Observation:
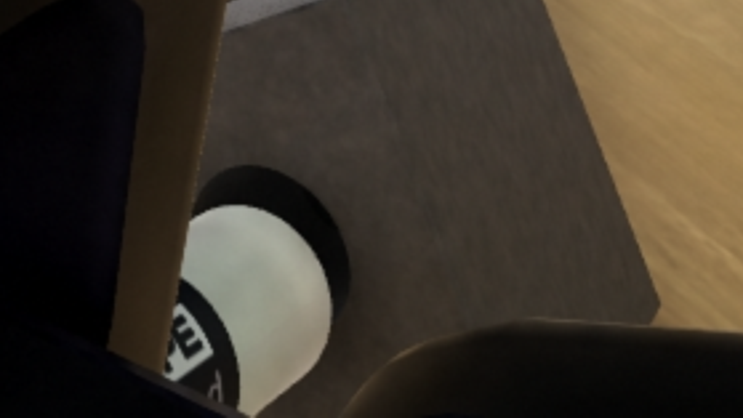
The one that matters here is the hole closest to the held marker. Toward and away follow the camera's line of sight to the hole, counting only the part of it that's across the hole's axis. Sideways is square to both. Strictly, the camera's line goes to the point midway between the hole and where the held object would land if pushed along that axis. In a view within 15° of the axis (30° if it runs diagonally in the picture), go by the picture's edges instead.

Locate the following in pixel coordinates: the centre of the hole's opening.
(267, 253)
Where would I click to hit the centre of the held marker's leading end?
(248, 295)
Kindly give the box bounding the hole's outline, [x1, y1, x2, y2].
[191, 165, 350, 339]
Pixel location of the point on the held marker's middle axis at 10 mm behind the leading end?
(196, 332)
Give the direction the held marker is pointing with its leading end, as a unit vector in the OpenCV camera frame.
[0.42, -0.07, 0.90]
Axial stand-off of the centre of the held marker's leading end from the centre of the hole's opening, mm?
6.9 mm
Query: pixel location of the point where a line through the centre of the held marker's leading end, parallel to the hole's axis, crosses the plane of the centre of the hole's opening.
(285, 264)
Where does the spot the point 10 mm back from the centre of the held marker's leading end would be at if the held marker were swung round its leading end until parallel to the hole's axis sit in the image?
(189, 346)
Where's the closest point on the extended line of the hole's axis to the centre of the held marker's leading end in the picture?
(231, 284)
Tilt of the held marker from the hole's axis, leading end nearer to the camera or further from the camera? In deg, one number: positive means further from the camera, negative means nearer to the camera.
+10
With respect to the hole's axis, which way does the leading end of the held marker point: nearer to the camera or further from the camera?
Further
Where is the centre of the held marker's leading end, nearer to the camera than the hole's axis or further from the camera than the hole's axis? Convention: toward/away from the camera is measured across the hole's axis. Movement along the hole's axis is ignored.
Nearer
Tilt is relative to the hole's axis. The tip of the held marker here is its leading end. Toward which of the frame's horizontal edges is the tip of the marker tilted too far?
Toward the bottom edge
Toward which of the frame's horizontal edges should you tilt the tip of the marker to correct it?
Toward the top edge
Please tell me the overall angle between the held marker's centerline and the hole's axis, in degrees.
10°
